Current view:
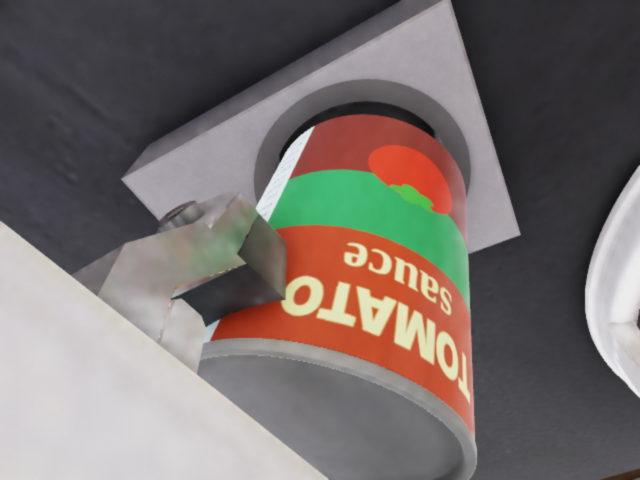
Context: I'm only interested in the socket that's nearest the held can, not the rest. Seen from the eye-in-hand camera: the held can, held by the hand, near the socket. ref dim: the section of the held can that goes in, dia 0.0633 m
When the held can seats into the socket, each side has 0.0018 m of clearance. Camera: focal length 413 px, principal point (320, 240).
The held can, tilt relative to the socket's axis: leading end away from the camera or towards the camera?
Towards

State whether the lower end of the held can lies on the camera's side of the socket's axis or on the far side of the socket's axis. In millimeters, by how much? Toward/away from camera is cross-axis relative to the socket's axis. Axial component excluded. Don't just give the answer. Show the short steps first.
Leading end at (367, 200), socket at (361, 189)
Gap along the axis ≈ 16.6 mm
Pushed straight in, it lands at (363, 177)
Its miss has a component of 11.5 px towards the camera
Scale that way ≈ 2.34 px/mm
Offset = 11.5 / 2.34 = 4.9 mm
=> 4.9 mm to the camera's side
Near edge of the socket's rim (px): (348, 103)
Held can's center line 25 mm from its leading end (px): (354, 252)
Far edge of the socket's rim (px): (371, 257)
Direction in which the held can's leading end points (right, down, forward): [0.23, -0.67, 0.70]
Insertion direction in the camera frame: [0.01, -0.60, 0.80]
